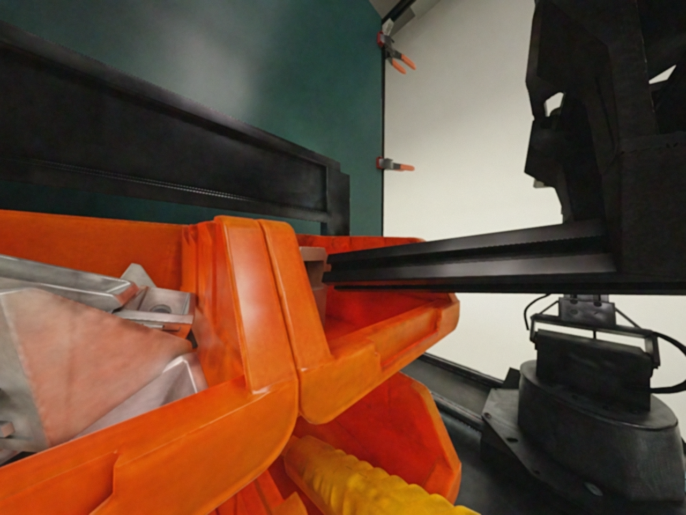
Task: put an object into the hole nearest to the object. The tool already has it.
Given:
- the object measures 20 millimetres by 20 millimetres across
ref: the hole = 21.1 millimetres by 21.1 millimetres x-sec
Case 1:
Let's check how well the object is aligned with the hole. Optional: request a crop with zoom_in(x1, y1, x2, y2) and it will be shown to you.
zoom_in(250, 170, 450, 370)
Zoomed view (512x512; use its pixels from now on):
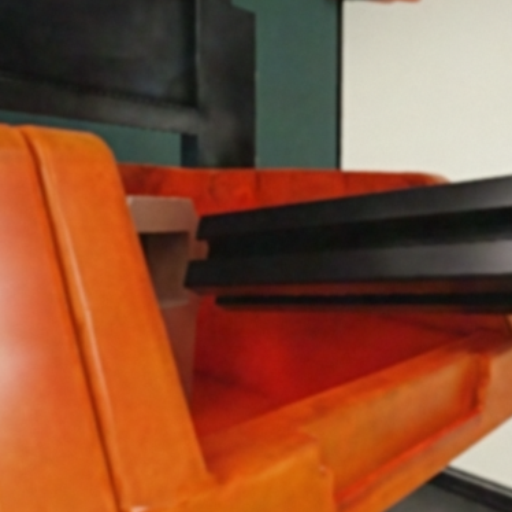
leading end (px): (215, 264)
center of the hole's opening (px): (163, 270)
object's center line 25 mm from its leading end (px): (297, 259)
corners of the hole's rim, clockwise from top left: (134, 232), (189, 230), (189, 303), (134, 314)
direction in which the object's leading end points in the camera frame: [-0.80, 0.09, 0.59]
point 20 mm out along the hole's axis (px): (220, 275)
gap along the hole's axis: 14.8 mm
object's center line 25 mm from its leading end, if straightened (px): (297, 270)
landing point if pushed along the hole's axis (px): (174, 261)
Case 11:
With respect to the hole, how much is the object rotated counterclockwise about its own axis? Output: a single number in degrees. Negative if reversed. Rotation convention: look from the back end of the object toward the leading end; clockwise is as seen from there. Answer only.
-27
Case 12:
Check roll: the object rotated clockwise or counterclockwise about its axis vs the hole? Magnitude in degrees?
clockwise, 27 deg
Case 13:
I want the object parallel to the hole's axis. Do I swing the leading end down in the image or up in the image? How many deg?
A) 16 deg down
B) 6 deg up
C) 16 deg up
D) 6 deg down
B
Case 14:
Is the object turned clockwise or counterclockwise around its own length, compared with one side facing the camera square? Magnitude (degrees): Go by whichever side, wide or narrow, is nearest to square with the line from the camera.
clockwise, 25 deg
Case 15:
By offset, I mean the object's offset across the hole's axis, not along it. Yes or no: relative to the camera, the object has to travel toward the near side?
Yes
